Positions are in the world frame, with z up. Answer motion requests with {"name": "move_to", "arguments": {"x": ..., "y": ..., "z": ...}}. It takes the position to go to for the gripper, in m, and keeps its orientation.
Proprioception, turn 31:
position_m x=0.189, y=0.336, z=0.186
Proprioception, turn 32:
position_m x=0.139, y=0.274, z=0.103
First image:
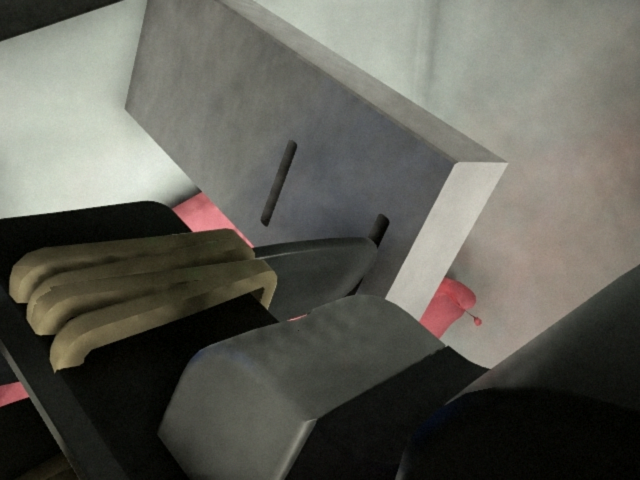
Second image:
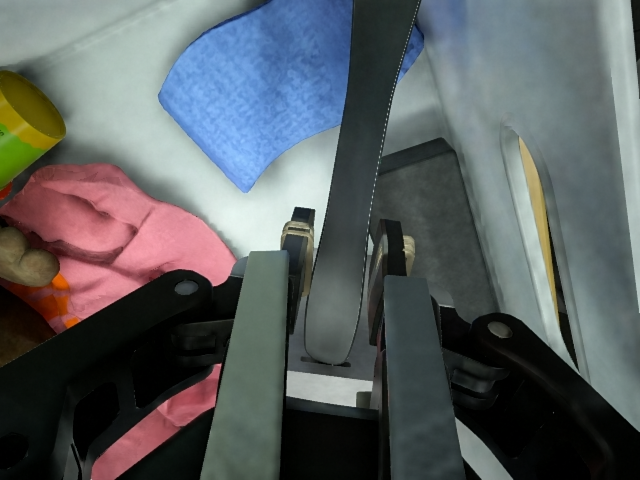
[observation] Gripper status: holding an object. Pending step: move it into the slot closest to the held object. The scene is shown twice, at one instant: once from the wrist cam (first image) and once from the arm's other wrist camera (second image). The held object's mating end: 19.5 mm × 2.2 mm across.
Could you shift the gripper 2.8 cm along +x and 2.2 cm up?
{"name": "move_to", "arguments": {"x": 0.167, "y": 0.274, "z": 0.125}}
